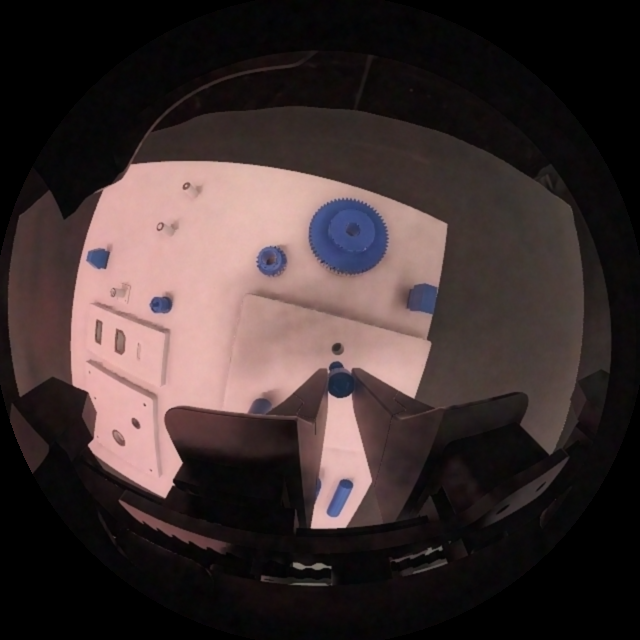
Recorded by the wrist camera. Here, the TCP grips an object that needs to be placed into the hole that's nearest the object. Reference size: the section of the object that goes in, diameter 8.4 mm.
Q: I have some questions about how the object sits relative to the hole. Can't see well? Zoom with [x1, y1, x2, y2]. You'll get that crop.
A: [270, 310, 370, 410]
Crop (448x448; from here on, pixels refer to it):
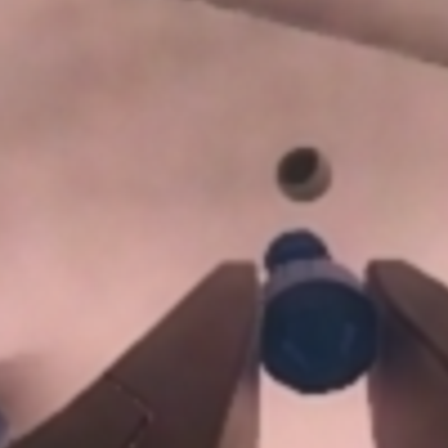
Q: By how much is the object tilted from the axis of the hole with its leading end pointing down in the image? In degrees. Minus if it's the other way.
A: -2
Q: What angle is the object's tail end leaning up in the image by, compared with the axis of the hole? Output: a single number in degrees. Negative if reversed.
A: -2
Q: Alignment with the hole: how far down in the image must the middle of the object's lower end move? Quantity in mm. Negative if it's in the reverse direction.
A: -4.4
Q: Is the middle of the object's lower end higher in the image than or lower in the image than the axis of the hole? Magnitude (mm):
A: Lower, 4.4 mm
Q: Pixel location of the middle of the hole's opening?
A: (304, 175)
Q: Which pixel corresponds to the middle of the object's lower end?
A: (296, 259)
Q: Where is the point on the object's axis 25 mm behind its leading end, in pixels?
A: (316, 329)
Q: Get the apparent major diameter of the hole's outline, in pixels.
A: 56 px
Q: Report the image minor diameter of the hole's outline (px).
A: 54 px
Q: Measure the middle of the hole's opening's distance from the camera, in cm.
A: 16.2 cm
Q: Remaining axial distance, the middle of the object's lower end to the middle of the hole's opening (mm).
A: Unclear from nearly end-on: roughly 29 to 46 mm. A side view would help.
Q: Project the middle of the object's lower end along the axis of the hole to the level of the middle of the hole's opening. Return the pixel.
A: (266, 202)
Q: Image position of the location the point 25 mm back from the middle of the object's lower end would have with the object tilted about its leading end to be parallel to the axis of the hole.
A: (330, 322)
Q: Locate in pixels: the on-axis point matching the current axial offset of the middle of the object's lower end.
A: (344, 224)
